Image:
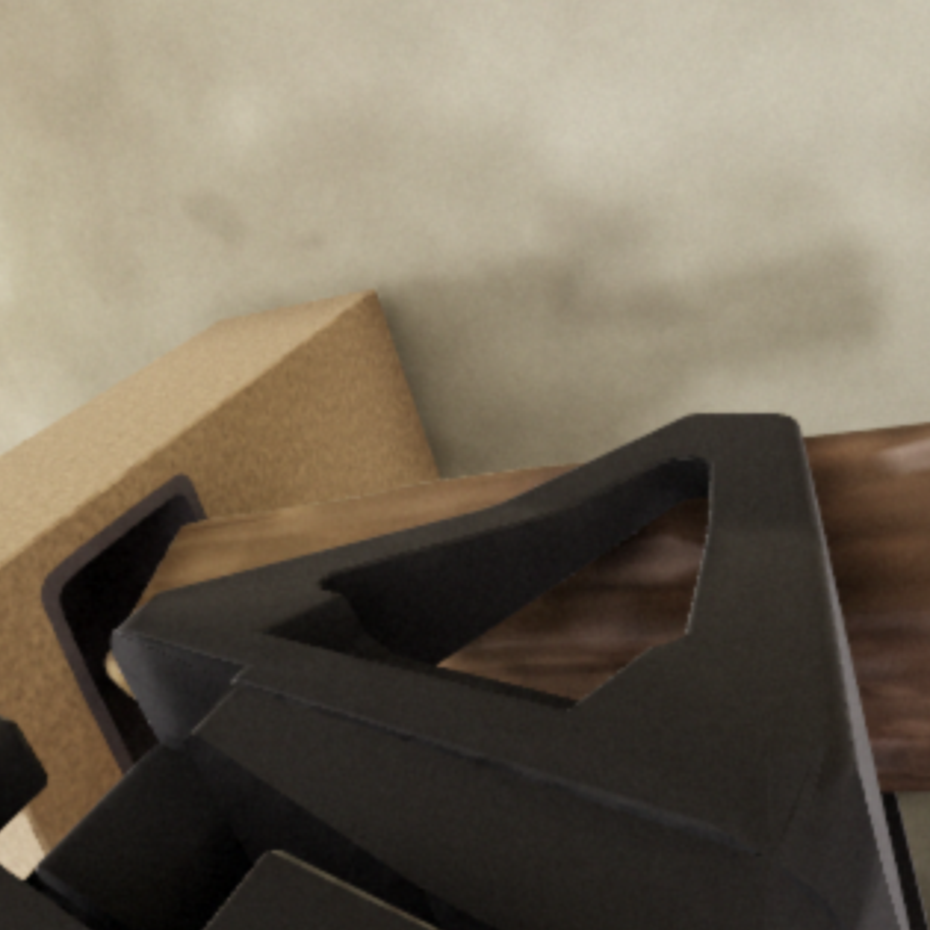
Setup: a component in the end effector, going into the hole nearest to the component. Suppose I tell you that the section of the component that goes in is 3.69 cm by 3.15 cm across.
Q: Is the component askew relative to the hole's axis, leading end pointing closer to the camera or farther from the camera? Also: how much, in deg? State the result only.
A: 1° closer
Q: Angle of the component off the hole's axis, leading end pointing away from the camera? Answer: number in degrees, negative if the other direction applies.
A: -1
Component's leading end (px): (197, 651)
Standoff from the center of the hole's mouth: 6.3 mm
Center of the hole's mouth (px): (163, 629)
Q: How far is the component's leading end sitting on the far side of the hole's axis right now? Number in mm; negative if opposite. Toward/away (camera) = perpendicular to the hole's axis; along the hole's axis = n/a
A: 2.7
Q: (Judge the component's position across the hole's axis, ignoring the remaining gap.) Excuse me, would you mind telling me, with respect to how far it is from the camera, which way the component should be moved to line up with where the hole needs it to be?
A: Nearer the camera
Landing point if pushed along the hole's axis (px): (172, 650)
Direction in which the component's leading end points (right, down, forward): [-0.82, 0.23, 0.52]
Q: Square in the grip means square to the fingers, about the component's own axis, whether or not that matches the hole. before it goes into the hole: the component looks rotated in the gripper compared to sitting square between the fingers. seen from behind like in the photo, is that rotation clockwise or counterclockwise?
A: counterclockwise
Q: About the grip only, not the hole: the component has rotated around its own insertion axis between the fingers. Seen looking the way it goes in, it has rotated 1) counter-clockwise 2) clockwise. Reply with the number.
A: 1
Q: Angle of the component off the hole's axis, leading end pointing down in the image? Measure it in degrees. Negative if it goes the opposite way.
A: 5
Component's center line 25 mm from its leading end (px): (310, 644)
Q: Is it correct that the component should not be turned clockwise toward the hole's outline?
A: No
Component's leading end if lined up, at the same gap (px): (188, 630)
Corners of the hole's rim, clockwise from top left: (52, 591), (183, 486), (254, 659), (142, 788)
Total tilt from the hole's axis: 5°
